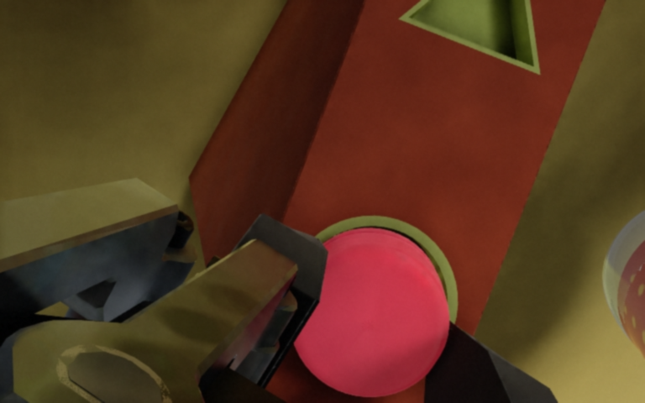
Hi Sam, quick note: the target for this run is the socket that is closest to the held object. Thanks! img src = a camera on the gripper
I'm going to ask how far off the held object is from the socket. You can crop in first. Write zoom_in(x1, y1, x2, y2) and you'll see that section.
zoom_in(250, 123, 530, 403)
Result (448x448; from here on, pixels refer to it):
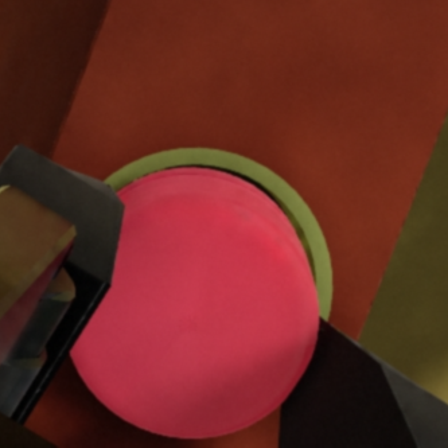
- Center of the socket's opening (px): (193, 287)
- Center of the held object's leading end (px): (190, 278)
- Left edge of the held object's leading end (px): (76, 275)
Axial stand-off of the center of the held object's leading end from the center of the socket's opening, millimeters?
Unclear when looking along the axis: probably 0 to 9 mm. A side view would settle it.
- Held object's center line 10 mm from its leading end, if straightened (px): (198, 293)
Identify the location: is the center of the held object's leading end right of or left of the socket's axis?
Left
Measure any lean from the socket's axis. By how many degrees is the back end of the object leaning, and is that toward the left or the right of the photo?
6.0°, toward the left.
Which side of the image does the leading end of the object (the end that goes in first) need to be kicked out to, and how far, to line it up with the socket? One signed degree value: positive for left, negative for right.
6.0°
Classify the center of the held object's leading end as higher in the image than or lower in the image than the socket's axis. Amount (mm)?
2.2 mm higher
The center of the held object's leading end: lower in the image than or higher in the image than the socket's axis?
Higher
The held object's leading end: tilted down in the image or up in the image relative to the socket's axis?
Up
